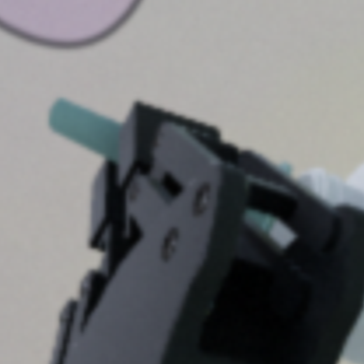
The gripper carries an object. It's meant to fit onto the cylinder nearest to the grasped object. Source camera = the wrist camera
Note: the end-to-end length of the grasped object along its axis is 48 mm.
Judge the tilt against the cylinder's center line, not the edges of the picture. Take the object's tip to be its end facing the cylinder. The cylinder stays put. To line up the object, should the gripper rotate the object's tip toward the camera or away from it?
Rotate the tip 3.5° away from the camera.
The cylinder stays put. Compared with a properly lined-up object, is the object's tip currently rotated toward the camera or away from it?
The tip is rotated 3.5° toward the camera.
